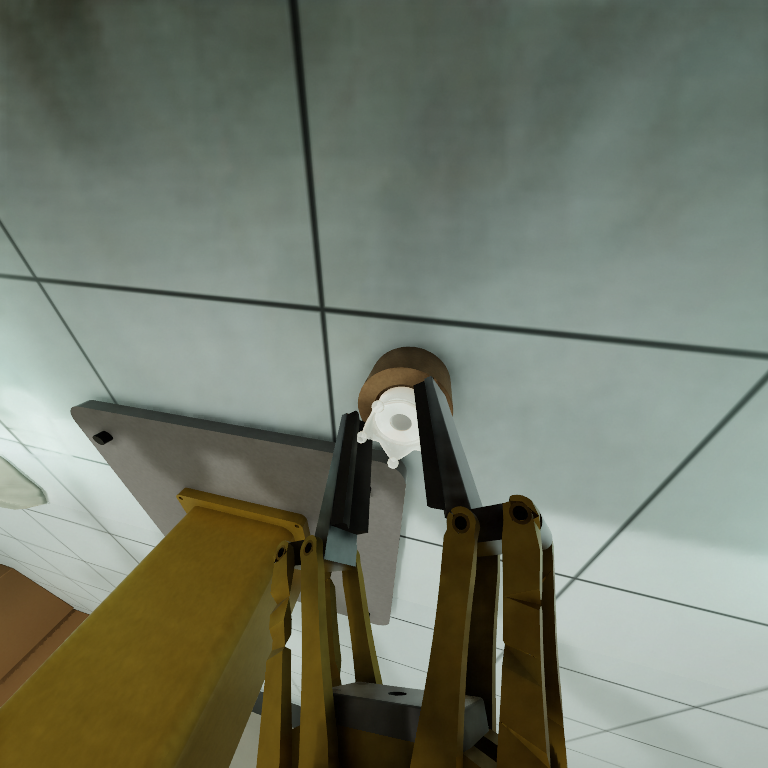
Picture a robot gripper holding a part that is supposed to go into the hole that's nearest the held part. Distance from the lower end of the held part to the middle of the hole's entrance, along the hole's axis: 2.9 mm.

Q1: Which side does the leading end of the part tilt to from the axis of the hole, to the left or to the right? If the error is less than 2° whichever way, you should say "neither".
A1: neither

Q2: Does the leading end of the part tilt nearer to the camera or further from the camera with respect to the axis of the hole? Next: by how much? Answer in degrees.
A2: 0°

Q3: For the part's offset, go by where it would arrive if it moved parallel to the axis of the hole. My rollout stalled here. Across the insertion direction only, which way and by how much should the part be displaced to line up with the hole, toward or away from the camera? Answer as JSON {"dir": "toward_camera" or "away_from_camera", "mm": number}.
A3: {"dir": "away_from_camera", "mm": 3.4}

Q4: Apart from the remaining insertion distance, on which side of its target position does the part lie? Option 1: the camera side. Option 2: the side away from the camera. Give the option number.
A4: 1
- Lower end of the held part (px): (403, 409)
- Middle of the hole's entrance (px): (403, 411)
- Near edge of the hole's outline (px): (409, 385)
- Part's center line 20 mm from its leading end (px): (399, 427)
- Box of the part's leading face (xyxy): [377, 386, 431, 430]
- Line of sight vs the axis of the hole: 36°
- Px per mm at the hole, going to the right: 1.4
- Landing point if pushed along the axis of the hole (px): (404, 407)
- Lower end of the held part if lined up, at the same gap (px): (403, 413)
